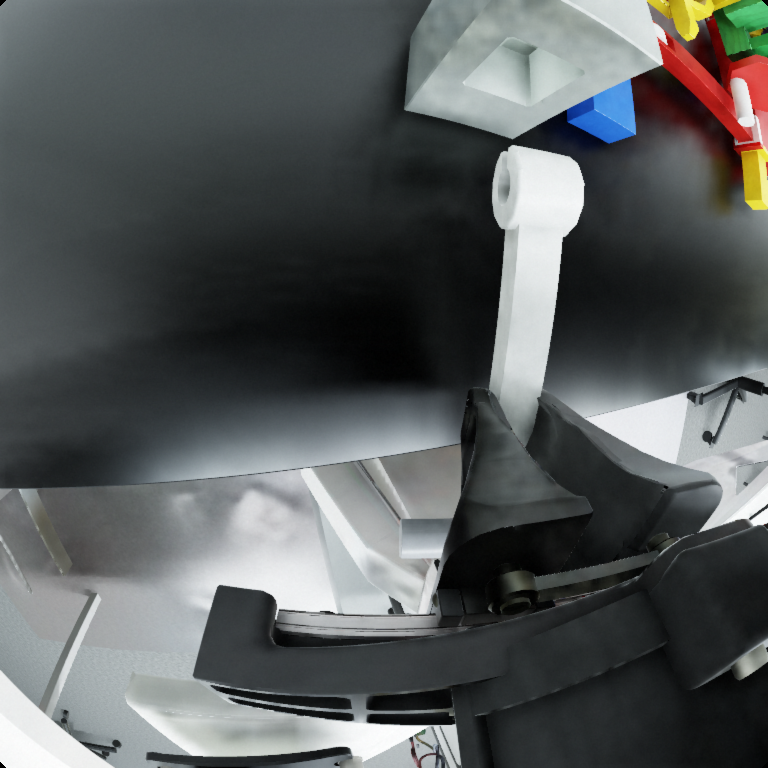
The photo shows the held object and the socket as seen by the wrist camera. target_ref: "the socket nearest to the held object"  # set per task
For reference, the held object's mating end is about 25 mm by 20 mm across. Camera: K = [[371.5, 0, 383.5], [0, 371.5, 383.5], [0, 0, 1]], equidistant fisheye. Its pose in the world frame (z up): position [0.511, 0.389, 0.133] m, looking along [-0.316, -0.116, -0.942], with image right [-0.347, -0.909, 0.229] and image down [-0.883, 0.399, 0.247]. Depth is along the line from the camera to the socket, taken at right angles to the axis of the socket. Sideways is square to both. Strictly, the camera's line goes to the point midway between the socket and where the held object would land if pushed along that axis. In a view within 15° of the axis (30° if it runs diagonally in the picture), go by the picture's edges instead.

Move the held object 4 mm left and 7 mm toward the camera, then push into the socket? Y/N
No. Tilt the held object's back end 9° toward the camera, pivoting on its leading end. Twist it 13° clockwise, as seen from its back end. Then make that move, and slide it straight in.
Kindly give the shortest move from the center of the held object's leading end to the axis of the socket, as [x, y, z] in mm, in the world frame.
[3.3, 6.7, 3.5]
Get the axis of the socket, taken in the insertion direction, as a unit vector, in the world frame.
[0.90, -0.44, 0.00]
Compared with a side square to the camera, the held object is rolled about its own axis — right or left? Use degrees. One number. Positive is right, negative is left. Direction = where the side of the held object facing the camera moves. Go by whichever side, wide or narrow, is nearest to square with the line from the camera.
+23
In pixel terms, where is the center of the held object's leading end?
(536, 153)
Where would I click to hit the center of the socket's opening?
(521, 76)
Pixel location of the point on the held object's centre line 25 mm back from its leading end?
(533, 233)
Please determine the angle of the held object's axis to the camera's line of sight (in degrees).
75°
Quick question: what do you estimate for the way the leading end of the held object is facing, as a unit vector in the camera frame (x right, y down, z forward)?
[0.03, -0.93, -0.38]
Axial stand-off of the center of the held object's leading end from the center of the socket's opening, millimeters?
24 mm
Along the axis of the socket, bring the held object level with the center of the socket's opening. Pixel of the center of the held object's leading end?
(535, 89)
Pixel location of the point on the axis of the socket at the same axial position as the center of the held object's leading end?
(522, 142)
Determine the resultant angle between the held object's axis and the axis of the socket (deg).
9°
